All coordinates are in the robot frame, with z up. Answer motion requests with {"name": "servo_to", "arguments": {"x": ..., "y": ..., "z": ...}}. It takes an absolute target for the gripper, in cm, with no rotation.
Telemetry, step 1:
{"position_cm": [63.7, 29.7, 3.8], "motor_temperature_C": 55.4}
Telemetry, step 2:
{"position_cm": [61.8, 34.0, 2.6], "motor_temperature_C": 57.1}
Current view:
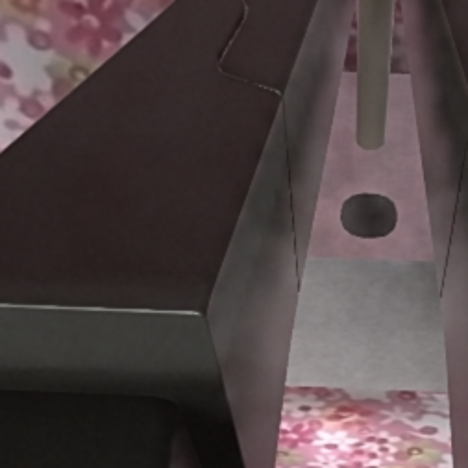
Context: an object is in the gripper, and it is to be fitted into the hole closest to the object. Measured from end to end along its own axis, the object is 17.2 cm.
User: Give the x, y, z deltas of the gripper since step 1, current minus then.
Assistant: [-1.9, 4.3, -1.2]
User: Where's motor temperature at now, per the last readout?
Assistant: 57.1 C
